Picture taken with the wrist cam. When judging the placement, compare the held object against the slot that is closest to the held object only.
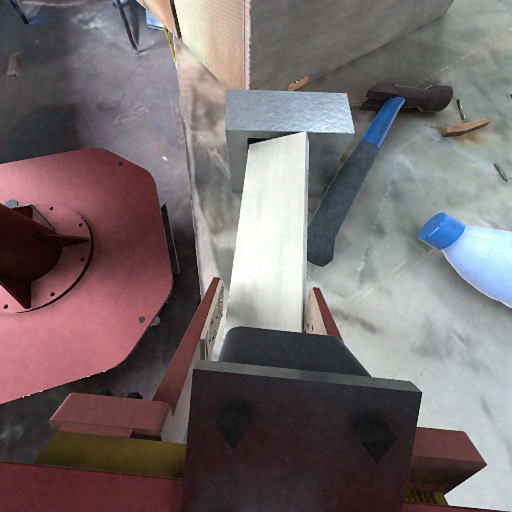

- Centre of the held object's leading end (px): (278, 143)
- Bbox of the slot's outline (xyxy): [247, 137, 309, 154]
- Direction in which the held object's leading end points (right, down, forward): [0.09, -0.94, 0.32]
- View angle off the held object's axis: 43°
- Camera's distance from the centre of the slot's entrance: 19.5 cm
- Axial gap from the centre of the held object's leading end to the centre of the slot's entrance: 2.6 mm
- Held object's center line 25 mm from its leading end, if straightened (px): (280, 170)
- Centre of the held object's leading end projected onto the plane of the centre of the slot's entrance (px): (278, 141)

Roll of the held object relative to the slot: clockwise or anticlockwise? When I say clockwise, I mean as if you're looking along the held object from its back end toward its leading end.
Anticlockwise

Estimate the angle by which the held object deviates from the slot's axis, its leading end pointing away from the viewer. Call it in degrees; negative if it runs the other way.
1

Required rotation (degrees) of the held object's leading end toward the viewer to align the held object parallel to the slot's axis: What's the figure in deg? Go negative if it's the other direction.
1

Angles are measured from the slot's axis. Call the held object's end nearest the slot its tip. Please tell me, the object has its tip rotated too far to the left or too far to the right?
Too far to the right.

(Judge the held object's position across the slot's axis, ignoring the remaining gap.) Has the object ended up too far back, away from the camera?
No

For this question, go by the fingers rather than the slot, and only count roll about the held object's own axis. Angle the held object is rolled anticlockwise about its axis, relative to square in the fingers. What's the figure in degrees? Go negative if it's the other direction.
23
